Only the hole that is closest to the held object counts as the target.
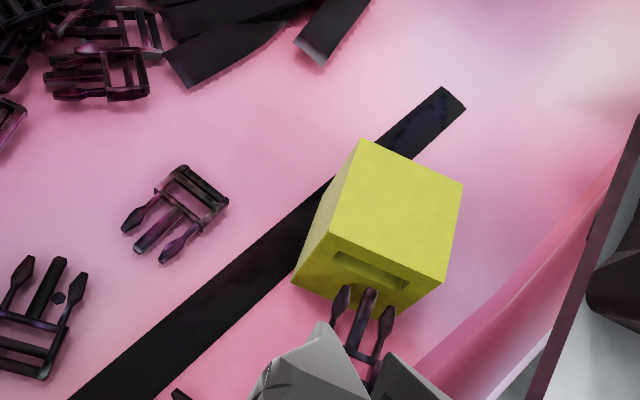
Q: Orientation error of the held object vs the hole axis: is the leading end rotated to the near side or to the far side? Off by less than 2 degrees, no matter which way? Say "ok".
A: near side
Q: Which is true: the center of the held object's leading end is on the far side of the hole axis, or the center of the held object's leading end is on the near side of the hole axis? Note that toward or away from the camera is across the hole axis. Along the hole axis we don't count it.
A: far side
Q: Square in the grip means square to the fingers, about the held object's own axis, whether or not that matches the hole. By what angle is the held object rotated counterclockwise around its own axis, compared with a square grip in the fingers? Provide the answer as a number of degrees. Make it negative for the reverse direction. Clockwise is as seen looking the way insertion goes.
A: 0
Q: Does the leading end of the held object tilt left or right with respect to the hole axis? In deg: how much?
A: right, 5 degrees
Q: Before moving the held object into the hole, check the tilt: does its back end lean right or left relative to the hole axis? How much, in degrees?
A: left, 5 degrees
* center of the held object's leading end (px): (372, 288)
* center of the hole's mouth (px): (369, 271)
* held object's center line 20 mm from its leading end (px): (350, 347)
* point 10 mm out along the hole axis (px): (362, 299)
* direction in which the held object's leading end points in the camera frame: [0.37, -0.88, 0.30]
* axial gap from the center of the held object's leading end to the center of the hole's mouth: 1.2 mm
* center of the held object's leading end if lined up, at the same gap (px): (369, 274)
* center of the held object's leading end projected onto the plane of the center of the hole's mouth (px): (373, 285)
